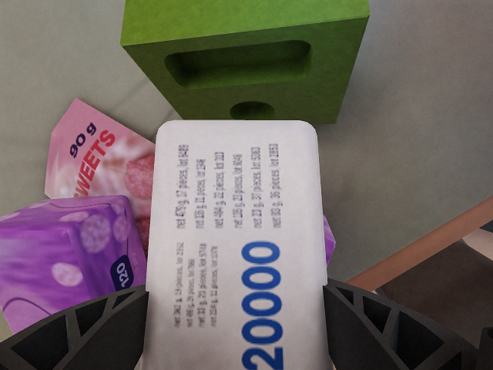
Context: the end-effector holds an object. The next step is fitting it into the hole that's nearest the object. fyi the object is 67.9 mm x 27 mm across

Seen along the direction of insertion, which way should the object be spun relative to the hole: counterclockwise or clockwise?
It should be spun counterclockwise.
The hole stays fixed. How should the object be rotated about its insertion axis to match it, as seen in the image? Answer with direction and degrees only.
counterclockwise 11 degrees
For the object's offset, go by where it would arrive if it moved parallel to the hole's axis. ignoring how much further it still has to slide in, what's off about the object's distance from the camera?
it's too close
